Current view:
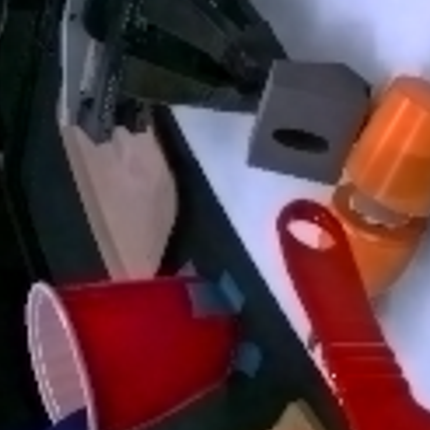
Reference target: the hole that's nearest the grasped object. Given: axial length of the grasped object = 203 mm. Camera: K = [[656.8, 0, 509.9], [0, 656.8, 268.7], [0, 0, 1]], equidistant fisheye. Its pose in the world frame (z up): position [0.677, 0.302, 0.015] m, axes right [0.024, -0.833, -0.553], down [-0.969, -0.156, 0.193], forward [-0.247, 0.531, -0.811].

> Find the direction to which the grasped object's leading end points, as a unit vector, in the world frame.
[0.49, 0.81, -0.33]
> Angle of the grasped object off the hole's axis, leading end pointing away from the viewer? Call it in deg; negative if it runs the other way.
-3.4
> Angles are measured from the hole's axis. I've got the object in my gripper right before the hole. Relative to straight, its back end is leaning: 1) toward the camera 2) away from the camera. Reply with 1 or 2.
2
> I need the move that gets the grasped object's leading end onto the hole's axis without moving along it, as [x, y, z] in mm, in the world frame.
[-3.1, 0.4, -2.0]
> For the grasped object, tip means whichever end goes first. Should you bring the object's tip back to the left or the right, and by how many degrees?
The right, 14.1°
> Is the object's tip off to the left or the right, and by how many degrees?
The left, 14.1°
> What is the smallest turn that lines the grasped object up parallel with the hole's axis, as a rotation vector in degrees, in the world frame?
[-13, 7, -1]
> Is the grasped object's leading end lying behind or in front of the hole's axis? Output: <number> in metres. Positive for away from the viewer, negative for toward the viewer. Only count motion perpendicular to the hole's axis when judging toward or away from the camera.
-0.0034
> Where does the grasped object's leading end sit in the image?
(299, 205)
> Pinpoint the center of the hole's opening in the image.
(301, 140)
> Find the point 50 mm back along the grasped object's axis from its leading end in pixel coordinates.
(348, 316)
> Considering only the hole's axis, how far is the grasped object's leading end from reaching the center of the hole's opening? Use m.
Can't tell exactly at this size: roughly 0.0400 to 0.0660 m. A closer look would settle it.
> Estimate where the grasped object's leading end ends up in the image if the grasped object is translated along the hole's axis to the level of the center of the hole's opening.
(298, 133)
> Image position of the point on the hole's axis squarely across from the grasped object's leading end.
(303, 213)
